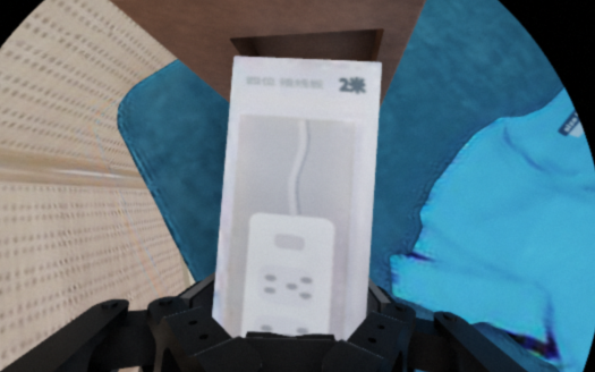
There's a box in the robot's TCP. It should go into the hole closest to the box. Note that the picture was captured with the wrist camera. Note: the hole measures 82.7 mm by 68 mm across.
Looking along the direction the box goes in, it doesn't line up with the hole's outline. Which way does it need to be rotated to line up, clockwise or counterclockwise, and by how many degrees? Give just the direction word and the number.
counterclockwise 5
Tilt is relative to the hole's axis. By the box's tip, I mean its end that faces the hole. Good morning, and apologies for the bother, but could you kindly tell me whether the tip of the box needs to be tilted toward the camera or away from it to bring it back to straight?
Away
